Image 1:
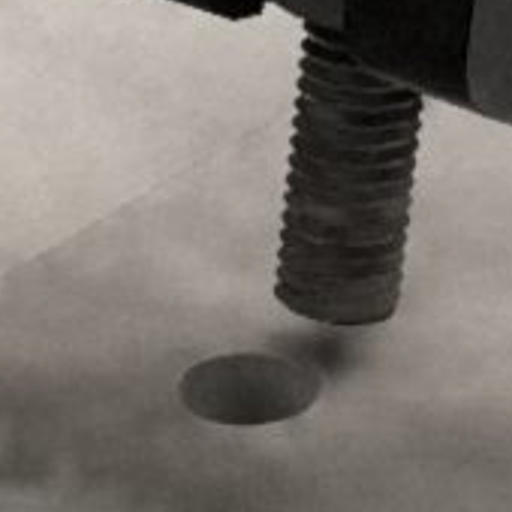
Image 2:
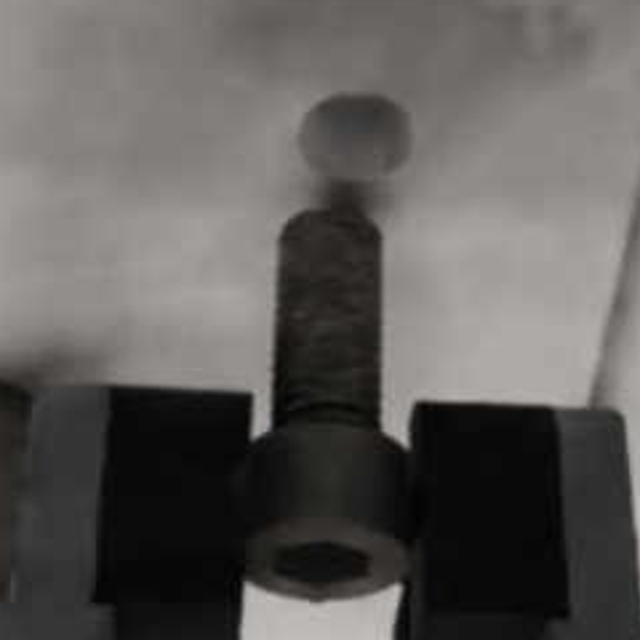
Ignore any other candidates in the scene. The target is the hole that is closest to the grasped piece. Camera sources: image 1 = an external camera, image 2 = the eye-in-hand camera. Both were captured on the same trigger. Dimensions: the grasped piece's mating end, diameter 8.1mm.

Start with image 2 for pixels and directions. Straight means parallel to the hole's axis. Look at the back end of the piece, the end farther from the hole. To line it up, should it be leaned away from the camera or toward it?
Toward it
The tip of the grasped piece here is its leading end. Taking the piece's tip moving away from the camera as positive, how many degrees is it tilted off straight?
-10°
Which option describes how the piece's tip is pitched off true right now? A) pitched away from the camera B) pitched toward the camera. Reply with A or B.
B
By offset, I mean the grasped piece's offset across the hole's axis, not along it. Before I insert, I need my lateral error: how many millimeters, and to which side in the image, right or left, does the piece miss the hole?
2.1 mm, left
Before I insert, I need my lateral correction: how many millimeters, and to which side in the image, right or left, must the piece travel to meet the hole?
2.1 mm, right
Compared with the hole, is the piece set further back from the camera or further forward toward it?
Further back
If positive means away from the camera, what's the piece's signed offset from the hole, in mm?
+6.9 mm
